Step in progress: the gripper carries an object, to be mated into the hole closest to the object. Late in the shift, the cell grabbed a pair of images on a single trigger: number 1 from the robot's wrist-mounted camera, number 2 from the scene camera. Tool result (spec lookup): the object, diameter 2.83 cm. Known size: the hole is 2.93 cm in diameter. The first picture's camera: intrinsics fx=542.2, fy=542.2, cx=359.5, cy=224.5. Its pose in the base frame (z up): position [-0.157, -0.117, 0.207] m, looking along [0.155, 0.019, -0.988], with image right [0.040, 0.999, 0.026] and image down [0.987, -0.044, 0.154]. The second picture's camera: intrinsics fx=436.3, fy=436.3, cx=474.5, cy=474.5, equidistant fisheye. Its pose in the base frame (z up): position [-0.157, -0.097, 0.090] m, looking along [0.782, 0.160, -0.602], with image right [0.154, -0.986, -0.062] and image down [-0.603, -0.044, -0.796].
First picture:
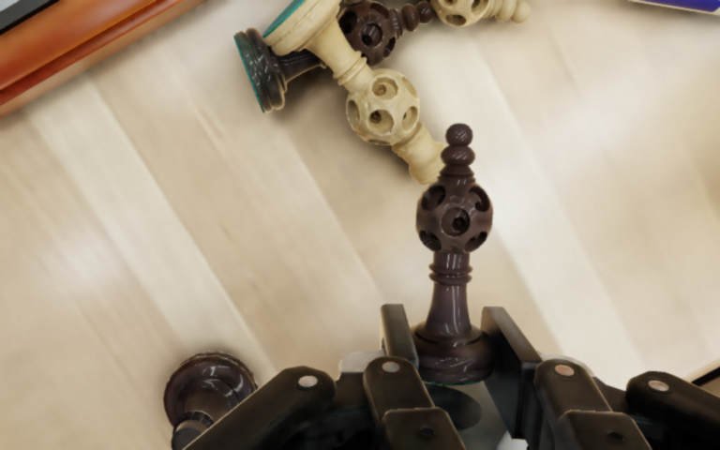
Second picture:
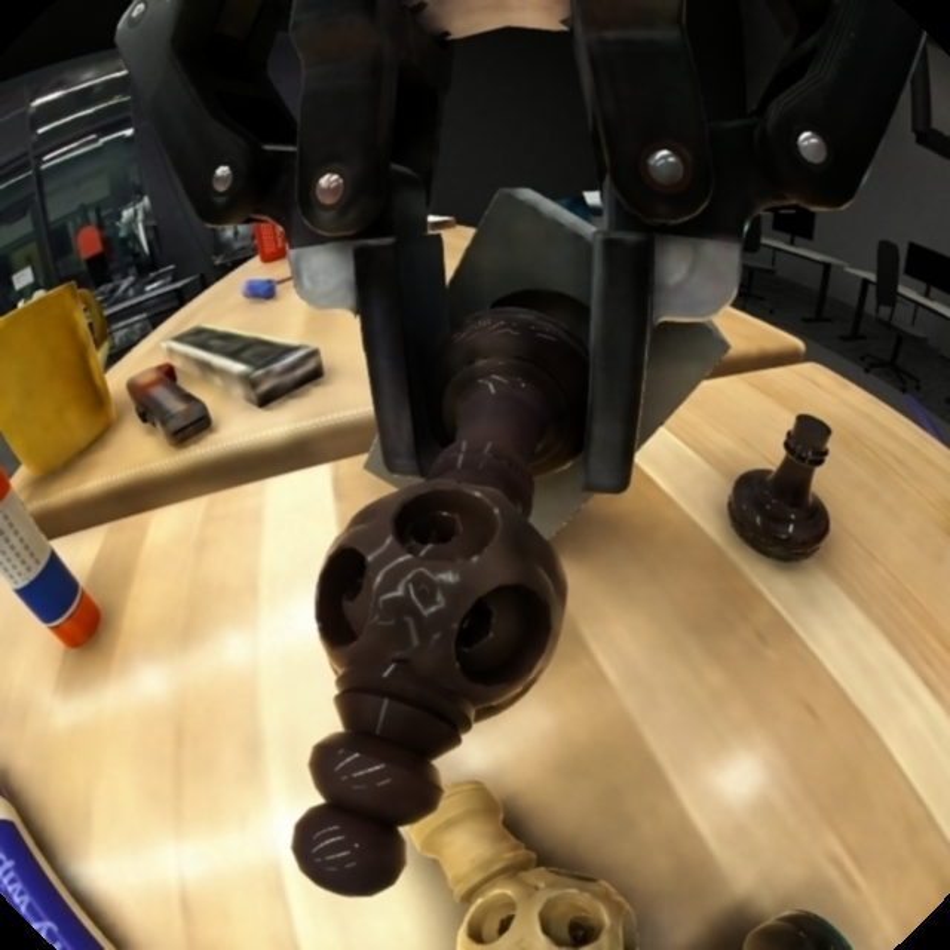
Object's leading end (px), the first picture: (445, 364)
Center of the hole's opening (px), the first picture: (431, 405)
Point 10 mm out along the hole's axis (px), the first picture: (434, 373)
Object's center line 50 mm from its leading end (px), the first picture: (452, 193)
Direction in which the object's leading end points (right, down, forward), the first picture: [-0.01, 0.99, 0.17]
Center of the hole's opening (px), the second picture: (541, 362)
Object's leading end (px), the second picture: (514, 387)
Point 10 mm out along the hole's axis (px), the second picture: (533, 384)
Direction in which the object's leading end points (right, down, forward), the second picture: [0.21, -0.59, 0.78]
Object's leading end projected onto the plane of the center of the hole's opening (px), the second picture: (526, 358)
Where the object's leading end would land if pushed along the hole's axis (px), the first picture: (441, 407)
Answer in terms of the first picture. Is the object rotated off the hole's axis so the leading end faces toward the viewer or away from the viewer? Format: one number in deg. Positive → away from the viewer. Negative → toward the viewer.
1
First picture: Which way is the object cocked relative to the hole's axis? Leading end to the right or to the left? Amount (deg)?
Right, 3°
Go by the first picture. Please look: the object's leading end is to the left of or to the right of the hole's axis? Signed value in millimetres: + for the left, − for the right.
-2.9
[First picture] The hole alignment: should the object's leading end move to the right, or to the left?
Left
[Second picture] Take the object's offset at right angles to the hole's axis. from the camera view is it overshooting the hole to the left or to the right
to the left
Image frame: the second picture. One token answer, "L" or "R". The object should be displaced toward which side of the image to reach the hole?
R
